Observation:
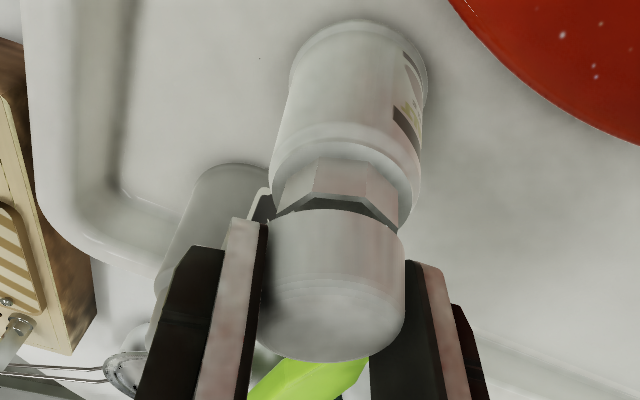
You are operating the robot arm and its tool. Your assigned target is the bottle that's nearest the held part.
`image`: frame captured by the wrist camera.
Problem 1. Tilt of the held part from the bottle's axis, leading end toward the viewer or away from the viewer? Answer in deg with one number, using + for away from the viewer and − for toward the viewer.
-4

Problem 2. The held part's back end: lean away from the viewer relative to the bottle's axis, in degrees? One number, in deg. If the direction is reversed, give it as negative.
4

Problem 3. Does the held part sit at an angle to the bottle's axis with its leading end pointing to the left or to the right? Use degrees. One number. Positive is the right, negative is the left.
-7

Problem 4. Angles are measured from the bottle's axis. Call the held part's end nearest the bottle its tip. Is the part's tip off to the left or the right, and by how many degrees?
The left, 7°

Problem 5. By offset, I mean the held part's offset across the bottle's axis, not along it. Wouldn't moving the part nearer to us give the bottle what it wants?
Yes

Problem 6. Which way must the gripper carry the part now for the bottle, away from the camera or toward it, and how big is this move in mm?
Toward the camera, 2 mm.

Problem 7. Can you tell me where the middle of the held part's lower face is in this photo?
[324, 262]

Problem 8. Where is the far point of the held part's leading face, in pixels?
[318, 301]

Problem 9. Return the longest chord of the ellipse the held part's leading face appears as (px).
159

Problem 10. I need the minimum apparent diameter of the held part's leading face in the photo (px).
93

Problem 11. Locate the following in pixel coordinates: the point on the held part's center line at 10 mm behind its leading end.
[324, 306]

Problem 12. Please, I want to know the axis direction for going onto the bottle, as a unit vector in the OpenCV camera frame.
[0.14, -0.67, 0.73]

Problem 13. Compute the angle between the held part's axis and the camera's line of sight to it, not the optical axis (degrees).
55

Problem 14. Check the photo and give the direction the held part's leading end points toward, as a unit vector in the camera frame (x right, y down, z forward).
[0.01, -0.73, 0.69]

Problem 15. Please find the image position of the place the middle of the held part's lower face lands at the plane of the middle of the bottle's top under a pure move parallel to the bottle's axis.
[327, 244]
